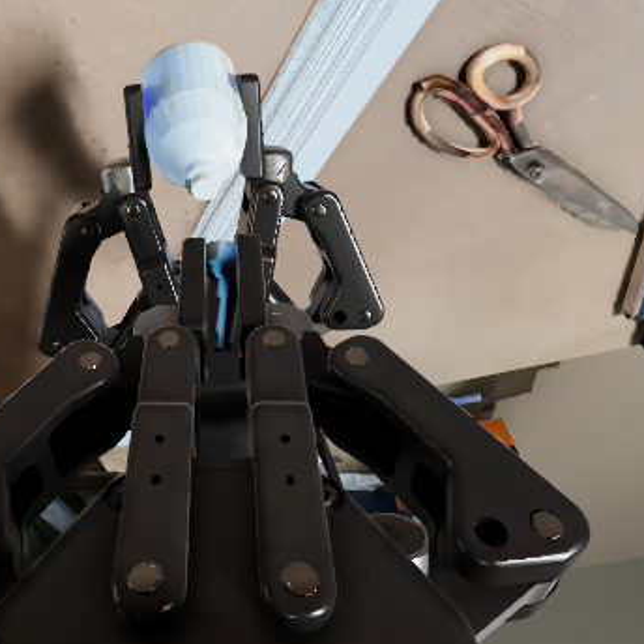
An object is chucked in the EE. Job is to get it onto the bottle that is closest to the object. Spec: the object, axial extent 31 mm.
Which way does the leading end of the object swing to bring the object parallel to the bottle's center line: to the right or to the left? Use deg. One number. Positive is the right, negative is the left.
-10
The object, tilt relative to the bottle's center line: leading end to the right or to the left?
Right
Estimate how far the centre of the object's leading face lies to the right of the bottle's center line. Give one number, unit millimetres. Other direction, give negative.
2
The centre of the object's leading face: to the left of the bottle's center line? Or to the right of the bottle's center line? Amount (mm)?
2 mm right
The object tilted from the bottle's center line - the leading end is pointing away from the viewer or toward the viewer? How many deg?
12 degrees toward
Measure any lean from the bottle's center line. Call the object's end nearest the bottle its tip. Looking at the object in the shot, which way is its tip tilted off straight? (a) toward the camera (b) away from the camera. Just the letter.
a
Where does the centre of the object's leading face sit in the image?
(221, 252)
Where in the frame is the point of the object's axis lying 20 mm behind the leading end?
(218, 312)
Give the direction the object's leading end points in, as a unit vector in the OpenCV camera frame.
[0.06, -0.85, 0.53]
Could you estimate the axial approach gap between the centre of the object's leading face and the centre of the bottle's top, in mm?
31
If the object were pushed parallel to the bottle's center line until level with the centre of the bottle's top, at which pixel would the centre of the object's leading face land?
(210, 188)
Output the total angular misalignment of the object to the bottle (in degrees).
16
